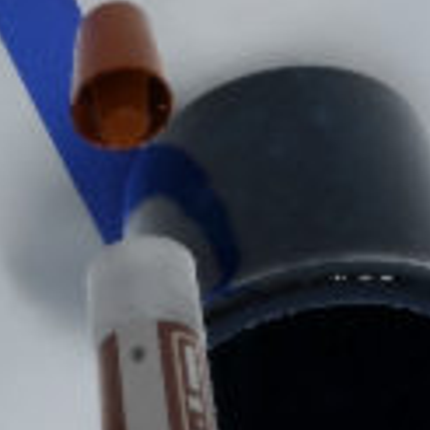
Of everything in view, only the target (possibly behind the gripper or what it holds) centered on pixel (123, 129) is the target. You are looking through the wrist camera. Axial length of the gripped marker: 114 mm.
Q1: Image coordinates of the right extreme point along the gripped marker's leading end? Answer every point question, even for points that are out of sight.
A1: x=193, y=263
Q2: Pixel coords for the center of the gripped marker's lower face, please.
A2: x=139, y=271
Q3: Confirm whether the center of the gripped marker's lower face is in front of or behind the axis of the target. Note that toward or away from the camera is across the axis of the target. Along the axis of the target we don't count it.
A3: Behind
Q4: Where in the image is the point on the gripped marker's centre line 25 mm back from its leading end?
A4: x=154, y=394
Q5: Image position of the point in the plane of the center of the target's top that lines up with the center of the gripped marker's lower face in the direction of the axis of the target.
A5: x=127, y=150
